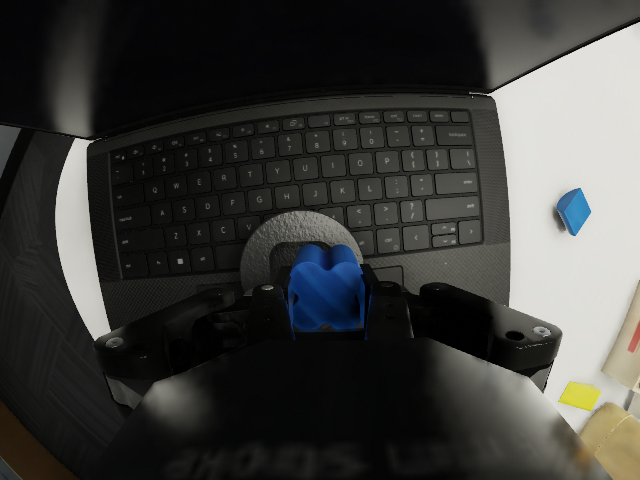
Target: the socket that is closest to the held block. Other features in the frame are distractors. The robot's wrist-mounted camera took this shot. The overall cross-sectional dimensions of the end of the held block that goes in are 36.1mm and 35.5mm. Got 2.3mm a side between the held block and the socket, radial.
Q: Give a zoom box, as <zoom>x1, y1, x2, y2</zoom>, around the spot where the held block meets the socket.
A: <zoom>270, 210, 440, 380</zoom>
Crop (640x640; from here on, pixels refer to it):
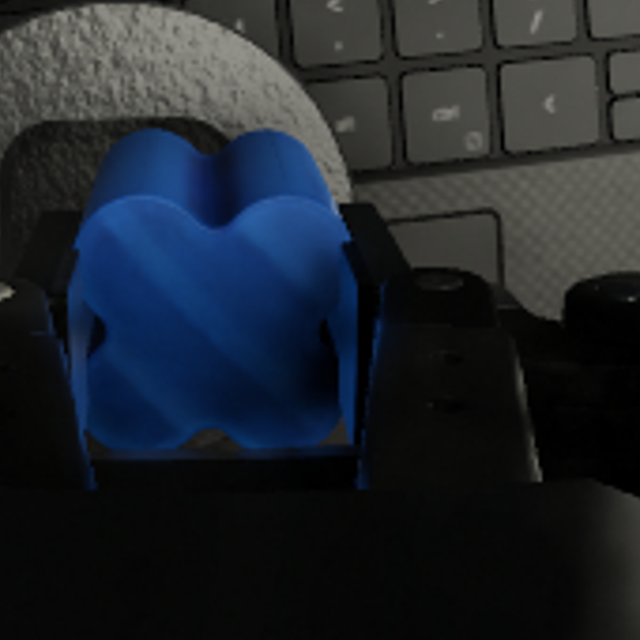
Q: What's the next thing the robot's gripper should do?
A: Tilt the held block's back end 5° toward the top of the picture, pivoting on its leading end. Shift the held block 0.014 m to the left. Then slide it straight in.
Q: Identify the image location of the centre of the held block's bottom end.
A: (207, 238)
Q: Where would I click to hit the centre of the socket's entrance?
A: (120, 241)
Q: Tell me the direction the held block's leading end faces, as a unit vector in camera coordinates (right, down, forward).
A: [0.00, -0.18, 0.98]
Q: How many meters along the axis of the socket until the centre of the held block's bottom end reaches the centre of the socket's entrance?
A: Unclear from nearly end-on: probably 0.001 to 0.021 m. A look from the side would help.
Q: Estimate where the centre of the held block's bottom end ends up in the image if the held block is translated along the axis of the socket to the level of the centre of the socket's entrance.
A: (206, 233)
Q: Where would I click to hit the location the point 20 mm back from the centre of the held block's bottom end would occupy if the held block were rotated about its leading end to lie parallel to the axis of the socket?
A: (212, 266)
